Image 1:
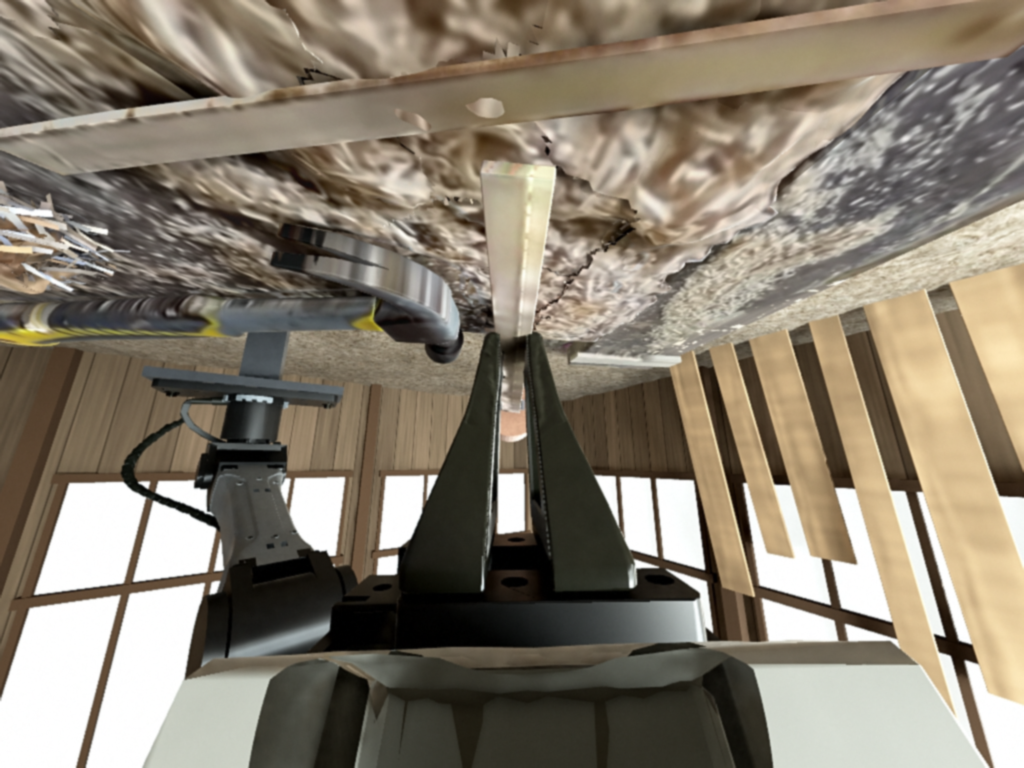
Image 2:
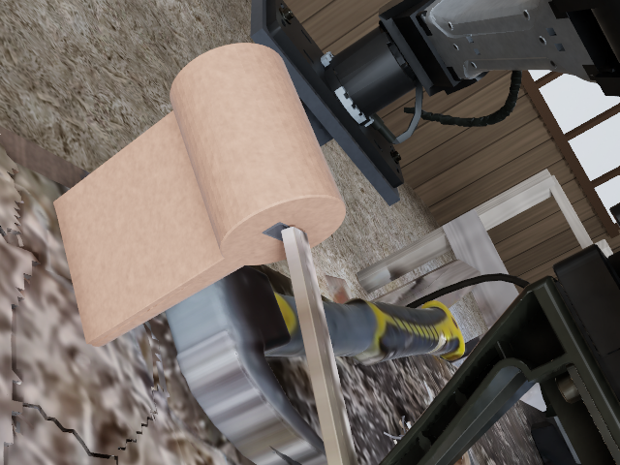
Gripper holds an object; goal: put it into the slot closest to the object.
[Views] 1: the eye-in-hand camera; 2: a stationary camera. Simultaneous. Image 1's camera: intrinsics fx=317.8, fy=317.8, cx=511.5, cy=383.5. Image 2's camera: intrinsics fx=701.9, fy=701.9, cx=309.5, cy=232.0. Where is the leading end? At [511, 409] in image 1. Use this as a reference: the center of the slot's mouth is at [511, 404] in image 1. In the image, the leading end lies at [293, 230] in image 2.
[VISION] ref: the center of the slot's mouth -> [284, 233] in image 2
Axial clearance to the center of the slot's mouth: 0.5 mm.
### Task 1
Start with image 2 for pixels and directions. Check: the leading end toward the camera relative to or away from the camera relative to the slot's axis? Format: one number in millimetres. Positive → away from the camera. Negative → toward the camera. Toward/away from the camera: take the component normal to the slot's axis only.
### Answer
-0.8
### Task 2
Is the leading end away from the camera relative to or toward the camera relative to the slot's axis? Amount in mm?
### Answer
Toward, 0.8 mm
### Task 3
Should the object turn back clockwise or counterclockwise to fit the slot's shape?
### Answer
counterclockwise
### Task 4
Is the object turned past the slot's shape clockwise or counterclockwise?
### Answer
clockwise
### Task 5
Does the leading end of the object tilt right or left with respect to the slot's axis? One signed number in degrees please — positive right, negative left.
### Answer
+8
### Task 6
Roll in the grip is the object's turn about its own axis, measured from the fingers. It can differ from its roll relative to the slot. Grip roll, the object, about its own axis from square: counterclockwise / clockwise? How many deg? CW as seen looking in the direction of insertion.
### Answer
Clockwise, 7°
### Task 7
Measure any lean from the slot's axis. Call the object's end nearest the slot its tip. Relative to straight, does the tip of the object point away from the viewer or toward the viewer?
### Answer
toward
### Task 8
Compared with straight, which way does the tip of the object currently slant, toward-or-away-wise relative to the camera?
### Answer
Toward the camera
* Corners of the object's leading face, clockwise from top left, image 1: [502, 405], [520, 407], [519, 413], [501, 411]
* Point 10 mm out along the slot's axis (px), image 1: [512, 401]
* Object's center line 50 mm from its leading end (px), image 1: [512, 374]
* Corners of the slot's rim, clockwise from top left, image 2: [265, 233], [280, 223], [303, 233], [288, 242]
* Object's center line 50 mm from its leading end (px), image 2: [331, 407]
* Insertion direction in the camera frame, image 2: [-0.34, -0.85, 0.40]
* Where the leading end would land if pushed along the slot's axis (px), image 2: [293, 228]
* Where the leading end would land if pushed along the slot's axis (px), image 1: [511, 409]
